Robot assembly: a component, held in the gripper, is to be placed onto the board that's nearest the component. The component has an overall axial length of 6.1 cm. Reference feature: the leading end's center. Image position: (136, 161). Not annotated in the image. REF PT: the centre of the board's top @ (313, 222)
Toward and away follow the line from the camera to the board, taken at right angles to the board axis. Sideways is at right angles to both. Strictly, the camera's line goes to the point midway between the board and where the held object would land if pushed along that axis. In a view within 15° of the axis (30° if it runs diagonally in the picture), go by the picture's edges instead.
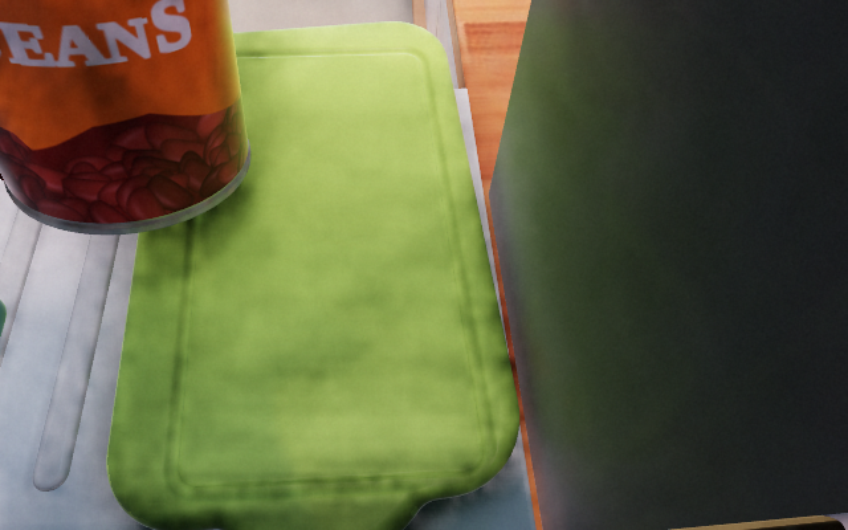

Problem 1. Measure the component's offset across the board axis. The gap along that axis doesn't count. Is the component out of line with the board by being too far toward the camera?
No
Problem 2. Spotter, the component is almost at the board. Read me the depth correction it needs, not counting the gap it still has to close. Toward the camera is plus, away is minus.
+23.3 mm
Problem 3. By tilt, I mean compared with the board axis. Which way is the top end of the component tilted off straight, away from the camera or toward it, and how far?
Away from the camera, 11 degrees
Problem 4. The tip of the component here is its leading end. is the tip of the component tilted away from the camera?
no
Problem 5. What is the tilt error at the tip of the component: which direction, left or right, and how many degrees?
Left, 12°
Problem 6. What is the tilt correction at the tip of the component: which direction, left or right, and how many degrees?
Right, 12°
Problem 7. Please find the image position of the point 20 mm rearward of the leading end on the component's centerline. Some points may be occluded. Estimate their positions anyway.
(107, 67)
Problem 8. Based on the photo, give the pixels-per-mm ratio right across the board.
4.7
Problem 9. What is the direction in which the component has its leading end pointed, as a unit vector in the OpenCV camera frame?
[-0.11, 0.69, 0.71]
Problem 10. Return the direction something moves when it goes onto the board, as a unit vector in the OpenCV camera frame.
[-0.03, 0.47, 0.88]
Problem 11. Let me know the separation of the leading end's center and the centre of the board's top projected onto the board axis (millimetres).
10.5
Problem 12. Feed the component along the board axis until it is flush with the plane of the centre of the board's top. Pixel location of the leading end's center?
(157, 192)
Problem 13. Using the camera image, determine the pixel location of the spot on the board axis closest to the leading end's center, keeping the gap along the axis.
(305, 193)
